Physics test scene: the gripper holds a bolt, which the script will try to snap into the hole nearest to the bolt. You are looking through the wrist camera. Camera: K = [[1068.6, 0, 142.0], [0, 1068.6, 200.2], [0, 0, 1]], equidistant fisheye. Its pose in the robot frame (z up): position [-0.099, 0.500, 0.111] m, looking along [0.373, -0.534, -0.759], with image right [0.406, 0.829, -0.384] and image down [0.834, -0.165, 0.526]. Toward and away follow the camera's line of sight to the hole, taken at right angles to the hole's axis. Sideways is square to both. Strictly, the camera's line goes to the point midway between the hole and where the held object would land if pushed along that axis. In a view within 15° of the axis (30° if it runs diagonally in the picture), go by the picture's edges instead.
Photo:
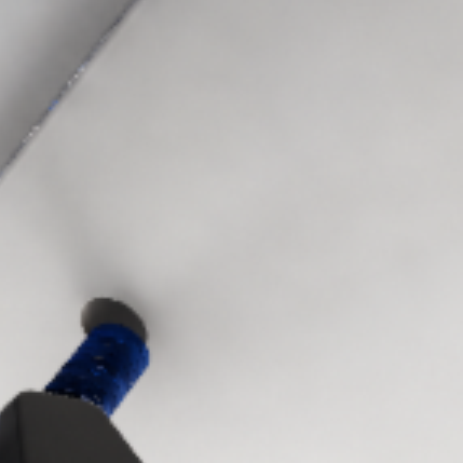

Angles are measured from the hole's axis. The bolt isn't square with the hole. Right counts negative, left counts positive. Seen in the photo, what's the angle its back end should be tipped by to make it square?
-4.0°
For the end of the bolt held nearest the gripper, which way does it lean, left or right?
left
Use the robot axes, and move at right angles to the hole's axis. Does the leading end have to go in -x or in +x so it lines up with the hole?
-x
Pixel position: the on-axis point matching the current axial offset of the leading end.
(105, 338)
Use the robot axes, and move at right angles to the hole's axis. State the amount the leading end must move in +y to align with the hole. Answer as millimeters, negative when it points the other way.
-1.3
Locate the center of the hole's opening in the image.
(112, 327)
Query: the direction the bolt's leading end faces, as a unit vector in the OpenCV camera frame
[0.44, -0.49, 0.75]
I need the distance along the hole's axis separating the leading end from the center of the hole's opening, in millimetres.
2.1 mm
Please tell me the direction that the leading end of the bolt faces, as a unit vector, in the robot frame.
[0.05, 0.04, -1.00]
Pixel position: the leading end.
(120, 348)
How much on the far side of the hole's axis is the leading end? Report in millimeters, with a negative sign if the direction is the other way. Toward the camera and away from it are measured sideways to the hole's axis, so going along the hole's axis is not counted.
0.1
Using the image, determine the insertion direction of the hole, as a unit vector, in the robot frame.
[0.00, 0.00, -1.00]
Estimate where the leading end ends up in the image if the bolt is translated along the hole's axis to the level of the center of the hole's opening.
(127, 337)
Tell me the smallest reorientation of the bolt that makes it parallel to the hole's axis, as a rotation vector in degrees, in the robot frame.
[-2, 3, 0]
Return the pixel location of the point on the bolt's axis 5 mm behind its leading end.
(101, 372)
